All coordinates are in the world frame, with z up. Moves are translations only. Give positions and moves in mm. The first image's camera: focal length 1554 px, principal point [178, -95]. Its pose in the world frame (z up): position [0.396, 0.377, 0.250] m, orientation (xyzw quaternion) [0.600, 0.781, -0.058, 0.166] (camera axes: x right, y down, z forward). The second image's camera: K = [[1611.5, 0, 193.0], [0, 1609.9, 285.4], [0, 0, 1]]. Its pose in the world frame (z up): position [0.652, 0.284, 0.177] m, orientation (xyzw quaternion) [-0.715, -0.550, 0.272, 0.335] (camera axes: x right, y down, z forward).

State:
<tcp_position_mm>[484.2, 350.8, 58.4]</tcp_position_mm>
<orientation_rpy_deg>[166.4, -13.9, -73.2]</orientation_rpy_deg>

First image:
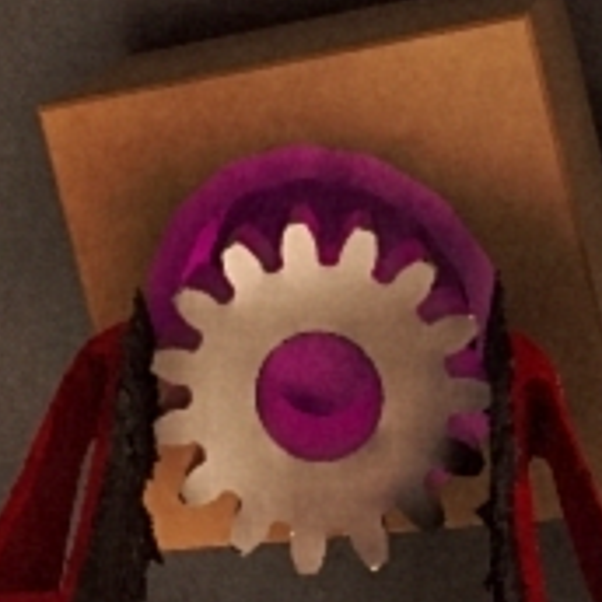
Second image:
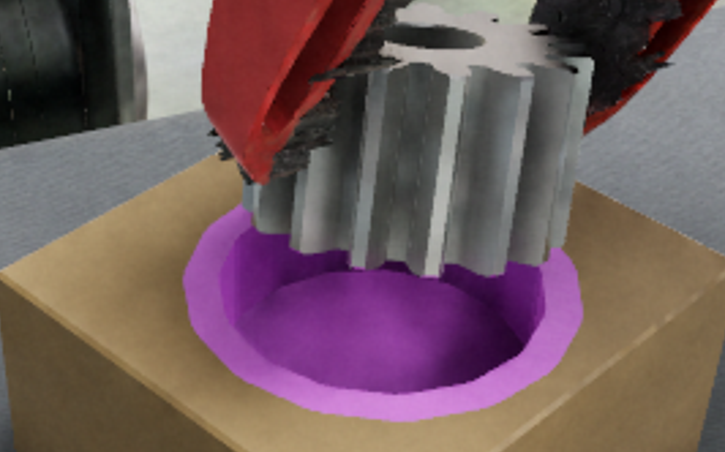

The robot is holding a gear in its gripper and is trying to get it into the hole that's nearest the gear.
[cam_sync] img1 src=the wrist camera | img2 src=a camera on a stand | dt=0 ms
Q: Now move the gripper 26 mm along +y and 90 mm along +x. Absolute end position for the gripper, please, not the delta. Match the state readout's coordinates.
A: [574.2, 376.8, 58.4]

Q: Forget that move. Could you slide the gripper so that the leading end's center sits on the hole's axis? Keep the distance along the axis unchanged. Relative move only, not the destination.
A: [0.2, -2.3, 0.0]
